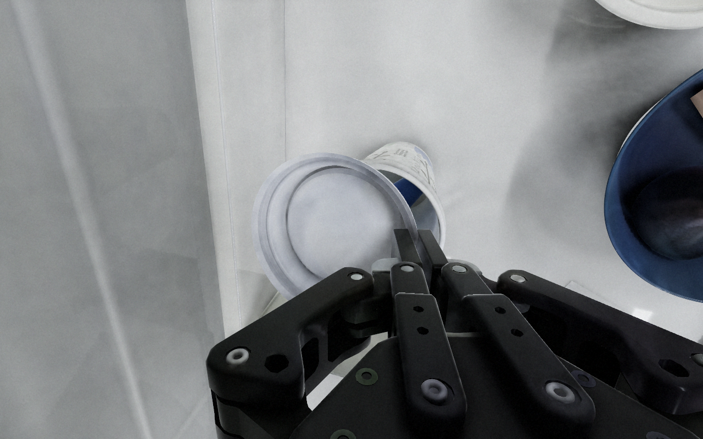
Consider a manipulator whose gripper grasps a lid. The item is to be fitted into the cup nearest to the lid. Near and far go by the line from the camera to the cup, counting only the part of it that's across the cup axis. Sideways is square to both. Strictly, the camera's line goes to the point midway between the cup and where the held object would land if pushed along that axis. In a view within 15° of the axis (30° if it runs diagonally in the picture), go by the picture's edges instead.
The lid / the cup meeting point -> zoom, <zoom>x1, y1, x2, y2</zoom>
<zoom>230, 0, 550, 320</zoom>
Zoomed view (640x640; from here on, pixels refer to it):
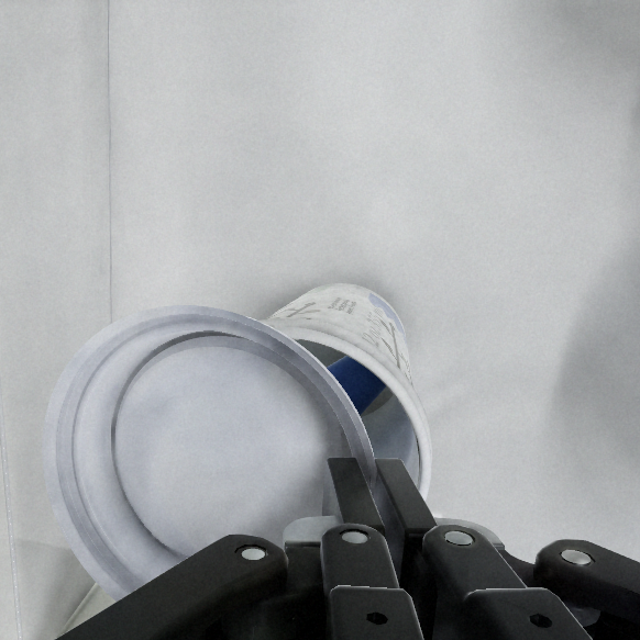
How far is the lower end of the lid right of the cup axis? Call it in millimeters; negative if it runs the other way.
-16.2
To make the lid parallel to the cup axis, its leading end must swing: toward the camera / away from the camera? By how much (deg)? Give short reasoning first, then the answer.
Leading end at (226, 461)
20 mm back along its center line: (197, 488)
If it were straight, that would be at (204, 497)
The difference has a component of 4.4 px toward the camera
At about 3.26 px/mm, that's 4.4 / 3.26 = 1.3 mm
Its tail end leans asin(1.3 / 20) = 4° that way, so its leading end points away from the camera
Answer: toward, 4°
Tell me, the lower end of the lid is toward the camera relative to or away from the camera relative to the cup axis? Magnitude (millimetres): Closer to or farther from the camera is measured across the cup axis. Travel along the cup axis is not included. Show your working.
Leading end at (226, 461), cup at (288, 461)
Gap along the axis ≈ 35.2 mm
Pushed straight in, it lands at (257, 412)
Its miss has a component of 28.4 px toward the camera
Scale that way ≈ 2.72 px/mm
Offset = 28.4 / 2.72 = 10.4 mm
Answer: toward, 10.4 mm
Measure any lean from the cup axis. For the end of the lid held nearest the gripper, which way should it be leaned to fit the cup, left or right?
right
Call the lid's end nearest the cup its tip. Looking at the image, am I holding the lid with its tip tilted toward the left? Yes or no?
No
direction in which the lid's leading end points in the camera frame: [0.34, -0.30, 0.89]
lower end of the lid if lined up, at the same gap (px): (263, 516)
